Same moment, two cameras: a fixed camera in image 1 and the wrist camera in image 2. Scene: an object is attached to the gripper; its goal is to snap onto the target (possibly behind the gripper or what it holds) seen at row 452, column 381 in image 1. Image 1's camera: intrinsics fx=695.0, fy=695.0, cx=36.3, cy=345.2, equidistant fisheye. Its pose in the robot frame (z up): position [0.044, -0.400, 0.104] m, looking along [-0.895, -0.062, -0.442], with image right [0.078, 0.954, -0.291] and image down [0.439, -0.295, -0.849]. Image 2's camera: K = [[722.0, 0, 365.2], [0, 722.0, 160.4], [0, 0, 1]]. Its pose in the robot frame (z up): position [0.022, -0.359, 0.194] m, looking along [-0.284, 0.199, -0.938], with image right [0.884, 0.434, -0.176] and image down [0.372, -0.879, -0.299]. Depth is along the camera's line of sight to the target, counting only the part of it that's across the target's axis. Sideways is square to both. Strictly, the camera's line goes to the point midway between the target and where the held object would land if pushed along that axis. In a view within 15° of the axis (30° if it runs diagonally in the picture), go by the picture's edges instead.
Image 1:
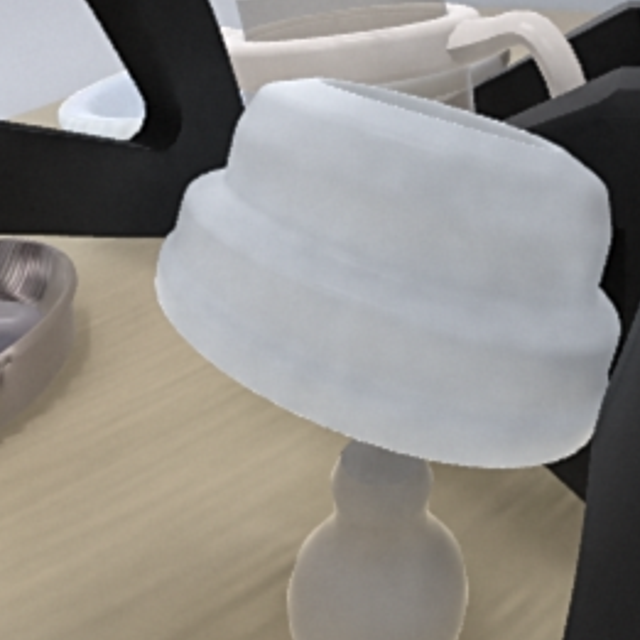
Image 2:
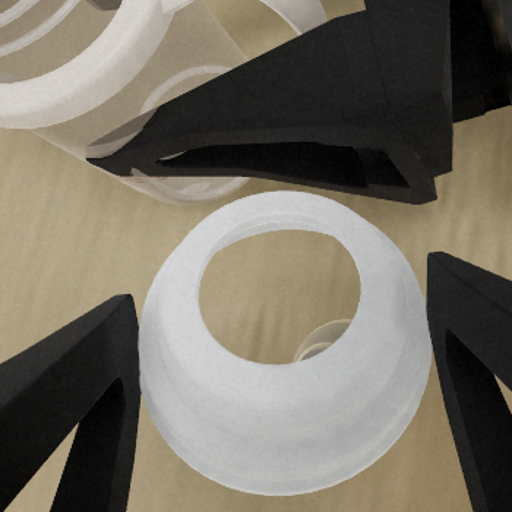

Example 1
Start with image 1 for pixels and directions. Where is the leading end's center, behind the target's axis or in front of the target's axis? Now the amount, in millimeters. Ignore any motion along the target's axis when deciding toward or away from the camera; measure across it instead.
6.0 mm behind
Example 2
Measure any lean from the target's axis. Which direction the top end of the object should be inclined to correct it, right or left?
It should be inclined to the left.
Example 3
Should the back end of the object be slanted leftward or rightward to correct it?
It should be slanted leftward.
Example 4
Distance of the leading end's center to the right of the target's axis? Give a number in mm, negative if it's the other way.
+0.8
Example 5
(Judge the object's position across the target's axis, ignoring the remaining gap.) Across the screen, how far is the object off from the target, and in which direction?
0.8 mm to the right
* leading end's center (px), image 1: (384, 324)
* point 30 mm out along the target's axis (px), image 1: (364, 194)
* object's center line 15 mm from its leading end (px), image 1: (421, 193)
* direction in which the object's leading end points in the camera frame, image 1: [-0.08, 0.87, 0.48]
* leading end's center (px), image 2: (287, 341)
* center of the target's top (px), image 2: (319, 373)
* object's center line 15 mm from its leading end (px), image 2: (283, 307)
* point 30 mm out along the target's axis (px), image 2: (273, 369)
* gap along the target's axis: 12.8 mm
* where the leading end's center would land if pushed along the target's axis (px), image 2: (305, 345)
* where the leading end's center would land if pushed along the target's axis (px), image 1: (387, 419)
